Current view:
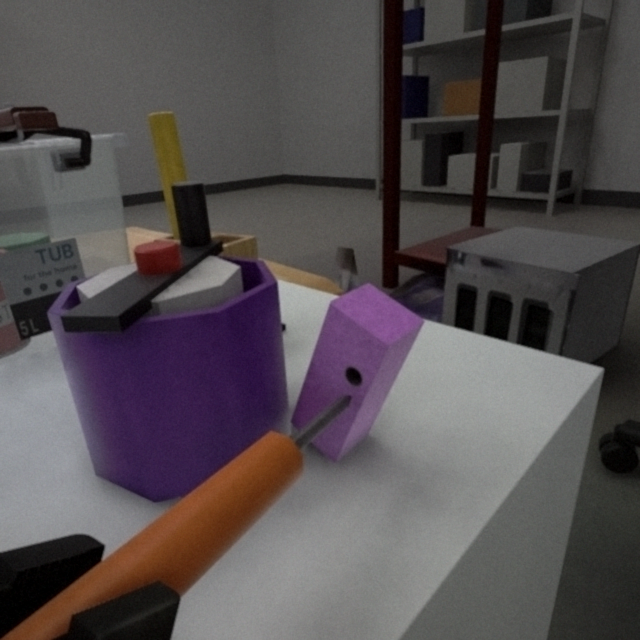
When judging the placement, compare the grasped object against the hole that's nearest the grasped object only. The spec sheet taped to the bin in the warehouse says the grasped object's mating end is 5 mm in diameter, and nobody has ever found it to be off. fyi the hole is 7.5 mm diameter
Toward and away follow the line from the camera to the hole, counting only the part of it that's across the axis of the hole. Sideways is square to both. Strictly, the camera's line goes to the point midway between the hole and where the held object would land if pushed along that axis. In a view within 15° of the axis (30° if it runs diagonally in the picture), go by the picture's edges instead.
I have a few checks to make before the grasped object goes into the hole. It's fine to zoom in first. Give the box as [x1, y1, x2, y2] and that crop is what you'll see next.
[280, 350, 380, 450]
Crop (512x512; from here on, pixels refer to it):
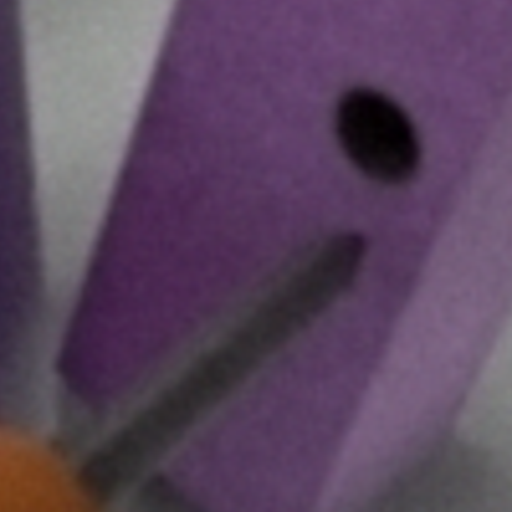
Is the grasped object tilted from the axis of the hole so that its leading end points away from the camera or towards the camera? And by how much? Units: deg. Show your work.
If it were straight, the grasped object would be seen about 48° from end-on
It's seen about 37° from end-on
Its tail end leans 48 - 37 = 11° towards the camera, so its leading end points away from the camera
=> 11 degrees away
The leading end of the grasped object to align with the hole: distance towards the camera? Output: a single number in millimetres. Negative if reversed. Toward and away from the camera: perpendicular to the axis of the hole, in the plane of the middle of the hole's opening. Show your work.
Leading end at (358, 239), hole at (376, 135)
Gap along the axis ≈ 1.6 mm
Pushed straight in, it lands at (370, 230)
Its miss has a component of 59.2 px away from the camera
Scale that way ≈ 9.24 px/mm
Offset = 59.2 / 9.24 = 6.4 mm
=> 6.4
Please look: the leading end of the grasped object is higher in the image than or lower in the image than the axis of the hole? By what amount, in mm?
5.4 mm lower
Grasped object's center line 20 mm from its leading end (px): (225, 356)
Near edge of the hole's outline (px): (405, 114)
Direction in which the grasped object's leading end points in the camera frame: [0.50, -0.26, 0.82]
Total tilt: 11 degrees
